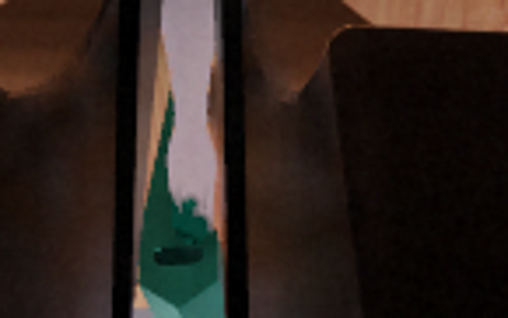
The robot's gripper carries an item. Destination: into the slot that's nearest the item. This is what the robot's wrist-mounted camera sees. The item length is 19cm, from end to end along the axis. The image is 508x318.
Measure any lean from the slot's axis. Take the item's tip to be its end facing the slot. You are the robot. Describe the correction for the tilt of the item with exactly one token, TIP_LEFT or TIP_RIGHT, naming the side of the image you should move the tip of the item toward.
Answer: TIP_RIGHT
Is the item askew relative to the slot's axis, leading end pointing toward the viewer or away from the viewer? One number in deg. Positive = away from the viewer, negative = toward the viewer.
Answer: 4
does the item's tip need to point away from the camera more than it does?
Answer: no
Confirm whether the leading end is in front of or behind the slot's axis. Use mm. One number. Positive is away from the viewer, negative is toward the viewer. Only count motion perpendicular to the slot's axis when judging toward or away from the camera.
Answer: 0.3
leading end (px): (193, 243)
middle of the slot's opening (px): (177, 255)
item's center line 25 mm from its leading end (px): (193, 217)
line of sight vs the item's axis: 15°
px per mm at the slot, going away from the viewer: 3.7
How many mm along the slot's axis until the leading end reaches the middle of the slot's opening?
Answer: Can't tell exactly at this size: roughly 0 to 20 mm. A closer look would help.
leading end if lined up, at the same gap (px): (176, 251)
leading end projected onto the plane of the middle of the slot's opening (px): (194, 247)
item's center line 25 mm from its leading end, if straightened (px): (184, 214)
